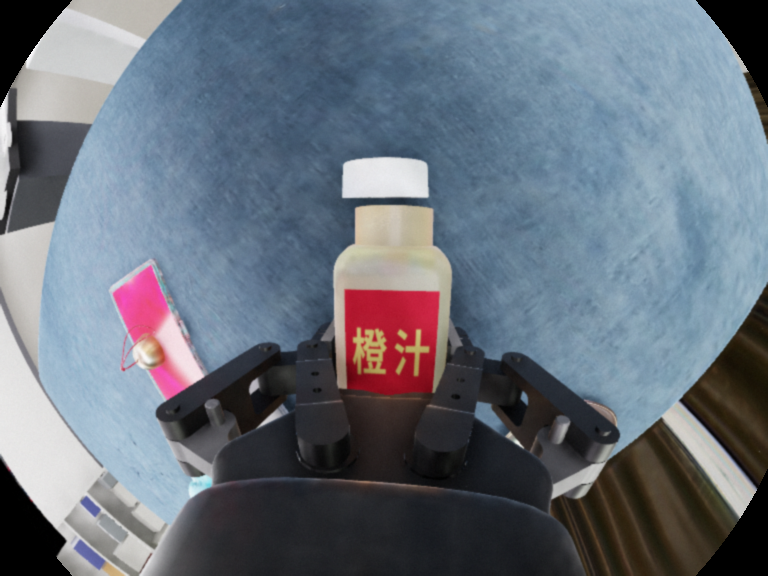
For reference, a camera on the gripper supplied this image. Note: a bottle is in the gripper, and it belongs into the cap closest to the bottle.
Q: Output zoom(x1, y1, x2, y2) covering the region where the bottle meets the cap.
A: zoom(240, 110, 570, 440)
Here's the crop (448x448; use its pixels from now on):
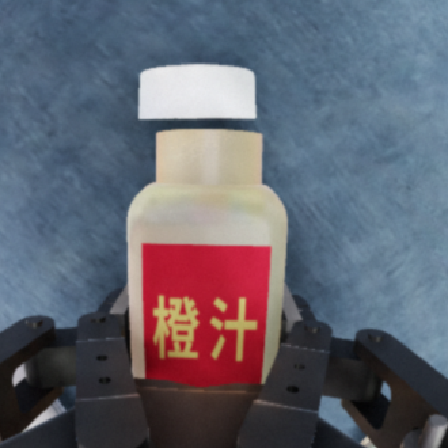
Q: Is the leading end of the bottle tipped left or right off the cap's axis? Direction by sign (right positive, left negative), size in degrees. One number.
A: 1.1
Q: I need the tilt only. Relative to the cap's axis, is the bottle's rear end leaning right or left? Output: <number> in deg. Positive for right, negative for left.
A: -1.1
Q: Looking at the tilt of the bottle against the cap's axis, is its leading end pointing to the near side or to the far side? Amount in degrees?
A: Far side, 6.8 deg
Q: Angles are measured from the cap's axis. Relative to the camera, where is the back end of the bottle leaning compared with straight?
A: Toward the camera
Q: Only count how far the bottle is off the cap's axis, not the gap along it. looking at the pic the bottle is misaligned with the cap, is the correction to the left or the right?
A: to the left
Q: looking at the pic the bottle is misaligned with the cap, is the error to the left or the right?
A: to the right
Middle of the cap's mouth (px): [197, 118]
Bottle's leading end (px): [209, 134]
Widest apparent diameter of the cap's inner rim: 104 px
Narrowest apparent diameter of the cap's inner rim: 2 px
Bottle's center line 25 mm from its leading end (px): [208, 208]
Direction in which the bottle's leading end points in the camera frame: [0.01, -0.98, -0.18]
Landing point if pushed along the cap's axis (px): [209, 118]
